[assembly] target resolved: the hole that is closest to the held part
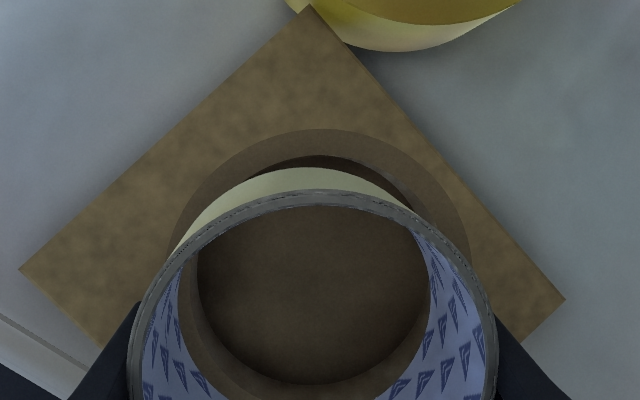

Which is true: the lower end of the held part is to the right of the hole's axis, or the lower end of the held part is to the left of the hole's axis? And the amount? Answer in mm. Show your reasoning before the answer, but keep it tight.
Leading end at (306, 304), hole at (322, 285)
Gap along the axis ≈ 17.5 mm
Pushed straight in, it lands at (301, 290)
Its miss has a component of 21.0 px to the left
Scale that way ≈ 3.0 px/mm
Offset = 21.0 / 3.0 = 7.0 mm
So: 7.0 mm left

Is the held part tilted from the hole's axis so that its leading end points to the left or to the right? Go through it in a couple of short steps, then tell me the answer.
Leading end at (306, 304)
30 mm back along its center line: (313, 345)
If it were straight, that would be at (316, 336)
The difference has a component of 3.6 px to the left
At about 4.03 px/mm, that's 3.6 / 4.03 = 0.9 mm
Its tail end leans asin(0.9 / 30) = 2° that way, so its leading end points to the right
So: Right

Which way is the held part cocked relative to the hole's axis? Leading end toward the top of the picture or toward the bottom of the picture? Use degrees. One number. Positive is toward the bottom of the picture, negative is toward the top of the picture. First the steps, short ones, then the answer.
Leading end at (306, 304)
30 mm back along its center line: (313, 345)
If it were straight, that would be at (316, 336)
The difference has a component of 9.5 px toward the bottom of the picture
At about 3.95 px/mm, that's 9.5 / 3.95 = 2.4 mm
Its tail end leans asin(2.4 / 30) = 5° that way, so its leading end points toward the top of the picture
So: -5

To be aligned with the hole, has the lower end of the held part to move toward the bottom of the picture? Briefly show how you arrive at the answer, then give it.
Leading end at (306, 304), hole at (322, 285)
Gap along the axis ≈ 17.5 mm
Pushed straight in, it lands at (301, 290)
Its miss has a component of 3.8 px toward the bottom of the picture
Scale that way ≈ 2.97 px/mm
Offset = 3.8 / 2.97 = 1.3 mm
So: No

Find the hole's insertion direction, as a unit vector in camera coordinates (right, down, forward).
[-0.11, -0.08, 0.99]

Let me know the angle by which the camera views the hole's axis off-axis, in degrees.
15

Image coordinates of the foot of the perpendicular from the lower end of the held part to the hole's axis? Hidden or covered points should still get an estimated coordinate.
(329, 299)
